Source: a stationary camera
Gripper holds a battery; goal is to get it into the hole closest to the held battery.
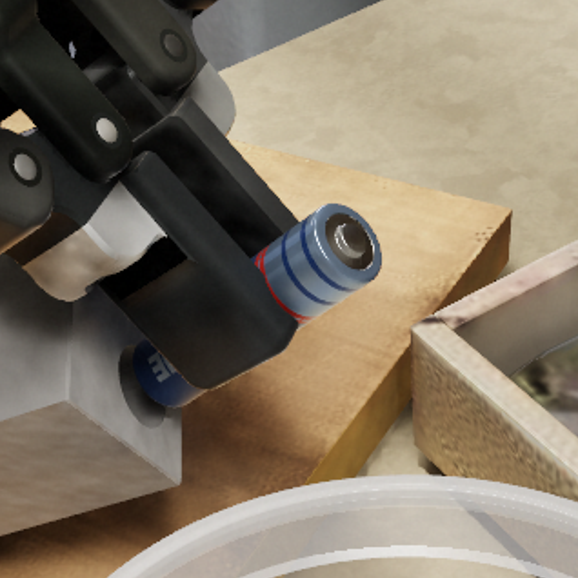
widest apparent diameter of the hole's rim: 87 px
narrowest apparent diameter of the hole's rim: 41 px
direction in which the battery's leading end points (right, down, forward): [-0.55, 0.40, 0.73]
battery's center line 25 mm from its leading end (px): (252, 310)
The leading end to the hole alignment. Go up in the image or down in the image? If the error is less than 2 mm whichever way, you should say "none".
none
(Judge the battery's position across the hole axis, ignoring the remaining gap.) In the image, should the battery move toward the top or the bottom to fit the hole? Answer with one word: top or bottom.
bottom
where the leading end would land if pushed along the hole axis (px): (151, 376)
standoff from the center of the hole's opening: 2.4 mm
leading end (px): (163, 372)
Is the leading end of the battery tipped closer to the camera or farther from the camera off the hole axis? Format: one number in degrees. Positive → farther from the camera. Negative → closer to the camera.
19
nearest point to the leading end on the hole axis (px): (154, 382)
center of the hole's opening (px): (142, 386)
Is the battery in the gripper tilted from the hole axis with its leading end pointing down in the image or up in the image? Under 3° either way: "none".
down
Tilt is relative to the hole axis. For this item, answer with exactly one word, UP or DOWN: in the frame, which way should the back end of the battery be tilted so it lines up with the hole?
DOWN
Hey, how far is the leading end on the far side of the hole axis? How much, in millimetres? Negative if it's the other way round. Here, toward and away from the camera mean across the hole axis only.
4.4
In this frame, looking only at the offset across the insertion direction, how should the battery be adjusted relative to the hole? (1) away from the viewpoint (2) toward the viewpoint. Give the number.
2
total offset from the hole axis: 4.5 mm
